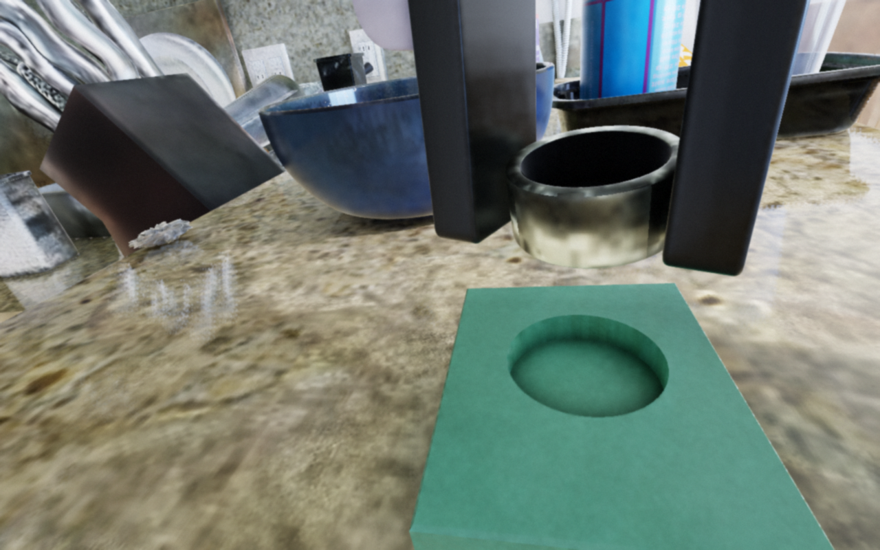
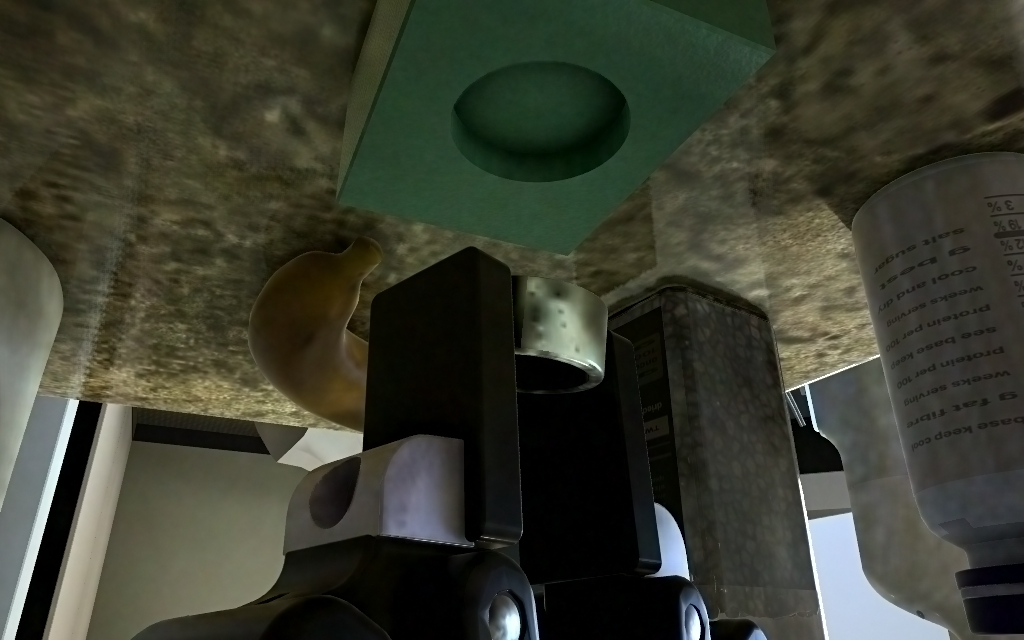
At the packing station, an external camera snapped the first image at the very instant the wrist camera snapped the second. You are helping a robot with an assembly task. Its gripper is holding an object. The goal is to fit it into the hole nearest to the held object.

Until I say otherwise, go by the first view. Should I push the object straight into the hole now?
Not yet. Swing the object's rear end 2° right and 8° away from the camera, pivoting on its leading end. Shift the object 5 mm away from the camera. Then slide it straight in.
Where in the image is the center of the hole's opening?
(583, 358)
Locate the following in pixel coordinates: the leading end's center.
(592, 224)
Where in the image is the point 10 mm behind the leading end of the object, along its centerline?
(591, 161)
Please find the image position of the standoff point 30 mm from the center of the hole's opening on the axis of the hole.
(587, 215)
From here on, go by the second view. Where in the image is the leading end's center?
(529, 305)
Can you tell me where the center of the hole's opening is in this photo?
(539, 128)
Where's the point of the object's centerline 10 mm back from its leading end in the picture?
(523, 367)
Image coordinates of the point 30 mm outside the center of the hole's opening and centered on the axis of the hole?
(543, 289)
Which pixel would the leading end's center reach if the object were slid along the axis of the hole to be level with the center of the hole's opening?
(527, 146)
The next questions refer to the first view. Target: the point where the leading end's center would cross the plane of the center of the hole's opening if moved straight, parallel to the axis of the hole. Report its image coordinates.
(586, 375)
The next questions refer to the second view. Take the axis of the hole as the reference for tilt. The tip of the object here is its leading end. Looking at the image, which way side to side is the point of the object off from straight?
Right
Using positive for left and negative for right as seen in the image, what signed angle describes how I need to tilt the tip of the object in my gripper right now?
6°
